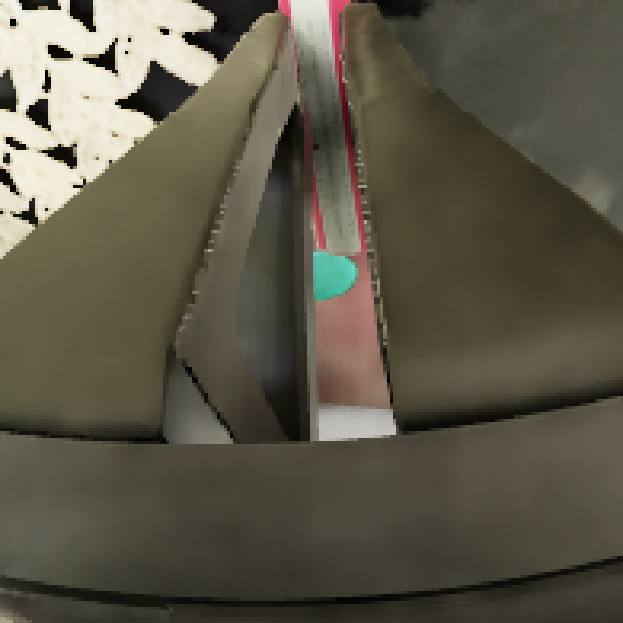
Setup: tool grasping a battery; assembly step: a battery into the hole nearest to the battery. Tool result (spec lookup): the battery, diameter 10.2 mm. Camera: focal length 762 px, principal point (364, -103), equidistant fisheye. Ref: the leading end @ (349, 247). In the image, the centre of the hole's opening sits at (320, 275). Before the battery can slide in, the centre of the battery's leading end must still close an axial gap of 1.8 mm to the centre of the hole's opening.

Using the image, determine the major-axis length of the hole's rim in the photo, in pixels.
70
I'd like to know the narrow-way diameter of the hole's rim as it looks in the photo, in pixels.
46
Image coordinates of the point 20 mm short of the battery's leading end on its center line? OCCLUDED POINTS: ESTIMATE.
(333, 135)
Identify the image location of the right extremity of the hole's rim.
(355, 270)
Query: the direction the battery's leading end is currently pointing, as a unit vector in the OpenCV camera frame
[0.12, 0.99, 0.08]
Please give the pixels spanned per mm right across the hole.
6.4
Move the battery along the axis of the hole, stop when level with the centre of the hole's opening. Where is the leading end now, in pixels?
(350, 255)
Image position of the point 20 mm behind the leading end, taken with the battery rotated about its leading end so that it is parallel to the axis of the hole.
(334, 146)
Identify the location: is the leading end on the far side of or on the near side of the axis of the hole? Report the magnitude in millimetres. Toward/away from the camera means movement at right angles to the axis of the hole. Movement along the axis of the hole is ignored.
4 mm to the far side
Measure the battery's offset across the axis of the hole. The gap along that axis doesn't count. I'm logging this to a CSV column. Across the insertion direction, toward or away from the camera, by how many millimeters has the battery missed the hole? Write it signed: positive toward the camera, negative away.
-4
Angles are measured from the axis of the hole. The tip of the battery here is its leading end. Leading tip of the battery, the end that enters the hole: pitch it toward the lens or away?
Away
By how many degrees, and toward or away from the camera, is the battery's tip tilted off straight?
10 degrees, toward the camera.
